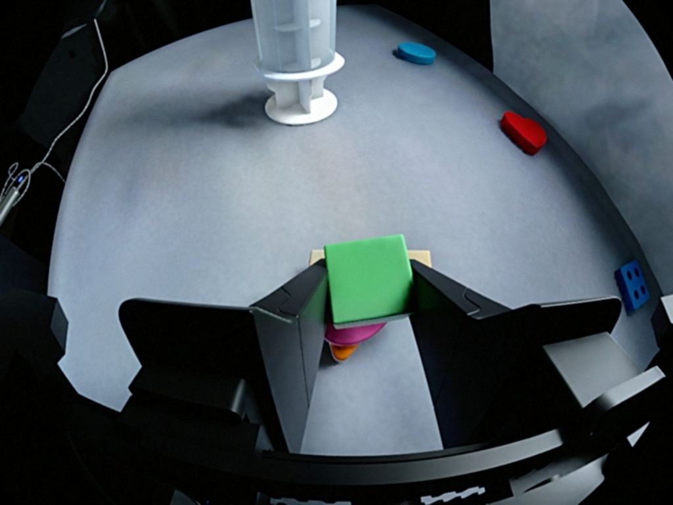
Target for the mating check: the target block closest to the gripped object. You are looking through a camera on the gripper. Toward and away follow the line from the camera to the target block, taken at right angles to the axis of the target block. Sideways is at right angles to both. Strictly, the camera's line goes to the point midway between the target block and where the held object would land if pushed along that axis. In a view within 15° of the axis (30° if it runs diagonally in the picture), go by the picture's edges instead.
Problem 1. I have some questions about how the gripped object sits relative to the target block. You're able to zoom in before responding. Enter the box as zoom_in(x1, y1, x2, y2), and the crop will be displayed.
zoom_in(250, 160, 490, 400)
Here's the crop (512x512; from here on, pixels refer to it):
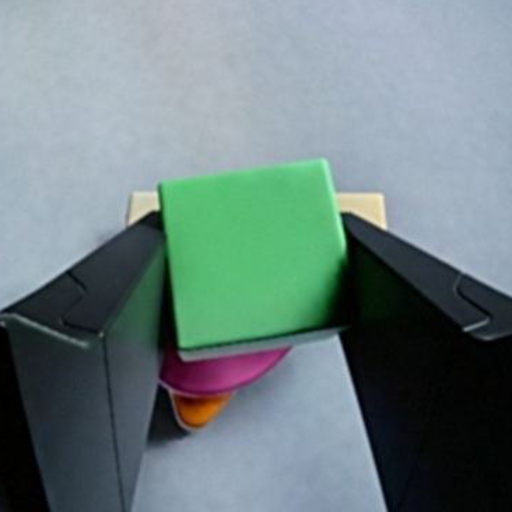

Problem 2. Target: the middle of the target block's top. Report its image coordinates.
(259, 238)

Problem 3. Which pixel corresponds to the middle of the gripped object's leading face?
(246, 282)

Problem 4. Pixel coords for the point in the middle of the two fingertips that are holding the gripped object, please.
(243, 238)

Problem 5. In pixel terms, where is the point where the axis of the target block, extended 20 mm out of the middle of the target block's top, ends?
(273, 196)

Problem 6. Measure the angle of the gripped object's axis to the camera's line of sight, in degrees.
12°

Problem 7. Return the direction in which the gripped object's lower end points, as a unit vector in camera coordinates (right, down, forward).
[0.04, 0.33, 0.94]

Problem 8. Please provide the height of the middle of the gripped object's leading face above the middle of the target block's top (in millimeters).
4 mm

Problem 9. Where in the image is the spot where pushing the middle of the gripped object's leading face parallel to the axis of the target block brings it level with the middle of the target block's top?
(244, 288)

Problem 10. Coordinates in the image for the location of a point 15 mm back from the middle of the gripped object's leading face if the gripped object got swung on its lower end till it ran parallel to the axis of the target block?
(255, 255)

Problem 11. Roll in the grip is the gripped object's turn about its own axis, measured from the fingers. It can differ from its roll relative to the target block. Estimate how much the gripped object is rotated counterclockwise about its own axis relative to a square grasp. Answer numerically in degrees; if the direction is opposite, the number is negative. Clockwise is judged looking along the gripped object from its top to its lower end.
+8

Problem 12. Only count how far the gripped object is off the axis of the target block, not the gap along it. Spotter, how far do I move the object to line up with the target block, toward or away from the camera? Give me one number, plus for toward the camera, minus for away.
-12 mm

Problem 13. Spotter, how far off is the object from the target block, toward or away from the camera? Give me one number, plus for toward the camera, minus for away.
+12 mm

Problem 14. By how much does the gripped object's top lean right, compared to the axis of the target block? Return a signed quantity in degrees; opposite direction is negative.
0

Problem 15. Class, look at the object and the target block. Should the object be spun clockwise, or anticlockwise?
clockwise

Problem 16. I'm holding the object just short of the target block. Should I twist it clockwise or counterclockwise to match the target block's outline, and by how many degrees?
Clockwise, 7 degrees.

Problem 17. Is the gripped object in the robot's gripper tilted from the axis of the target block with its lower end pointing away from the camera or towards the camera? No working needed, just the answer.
Away

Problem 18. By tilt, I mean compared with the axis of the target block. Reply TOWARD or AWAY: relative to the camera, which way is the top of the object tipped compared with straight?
TOWARD
